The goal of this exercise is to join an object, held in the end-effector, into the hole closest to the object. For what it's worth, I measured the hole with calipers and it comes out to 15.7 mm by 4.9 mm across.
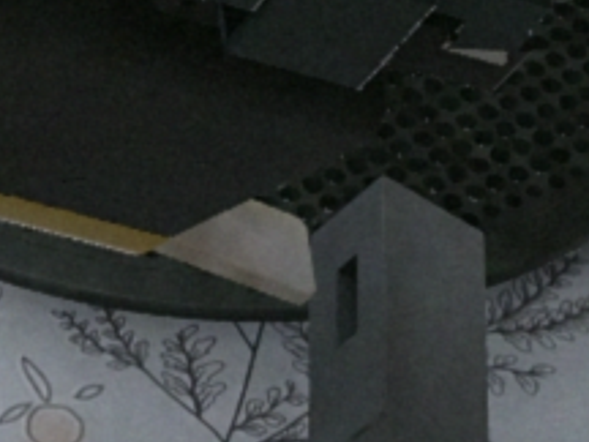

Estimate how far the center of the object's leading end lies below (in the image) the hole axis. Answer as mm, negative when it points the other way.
-1.6
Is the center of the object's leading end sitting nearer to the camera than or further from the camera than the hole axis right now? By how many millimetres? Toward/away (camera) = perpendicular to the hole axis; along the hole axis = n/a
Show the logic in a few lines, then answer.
Leading end at x=306, y=264, hole at x=347, y=300
Gap along the axis ≈ 9.9 mm
Pushed straight in, it lands at x=359, y=294
Its miss has a component of 7.3 px nearer to the camera
Scale that way ≈ 3.23 px/mm
Offset = 7.3 / 3.23 = 2.3 mm
So: nearer, 2.3 mm
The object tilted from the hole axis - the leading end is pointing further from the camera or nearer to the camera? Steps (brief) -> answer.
Leading end at x=306, y=264
10 mm back along its center line: x=252, y=243
If it were straight, that would be at x=251, y=232
The difference has a component of 4.8 px nearer to the camera
At about 3.11 px/mm, that's 4.8 / 3.11 = 1.5 mm
Its back end leans asin(1.5 / 10) = 9° that way, so its leading end points further from the camera
So: further
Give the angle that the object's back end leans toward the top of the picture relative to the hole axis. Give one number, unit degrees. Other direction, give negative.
-7
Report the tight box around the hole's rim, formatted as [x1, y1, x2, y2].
[336, 252, 358, 349]
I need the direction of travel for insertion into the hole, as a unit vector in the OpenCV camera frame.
[0.79, 0.46, 0.41]
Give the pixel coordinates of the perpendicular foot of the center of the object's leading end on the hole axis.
x=294, y=270
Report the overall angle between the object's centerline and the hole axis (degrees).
11°
